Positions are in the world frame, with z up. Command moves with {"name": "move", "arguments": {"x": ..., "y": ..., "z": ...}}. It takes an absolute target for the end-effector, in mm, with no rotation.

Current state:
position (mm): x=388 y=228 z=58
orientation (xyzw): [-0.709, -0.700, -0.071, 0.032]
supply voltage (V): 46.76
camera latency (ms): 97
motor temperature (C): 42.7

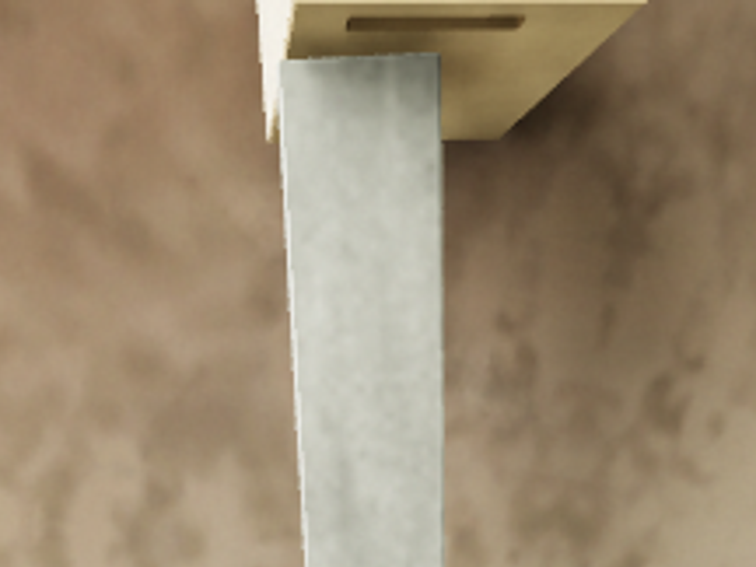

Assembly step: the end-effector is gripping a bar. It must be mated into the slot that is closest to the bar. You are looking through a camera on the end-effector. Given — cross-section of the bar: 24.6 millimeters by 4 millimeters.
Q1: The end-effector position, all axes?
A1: x=388 y=228 z=58

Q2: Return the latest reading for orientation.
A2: [-0.709, -0.700, -0.071, 0.032]
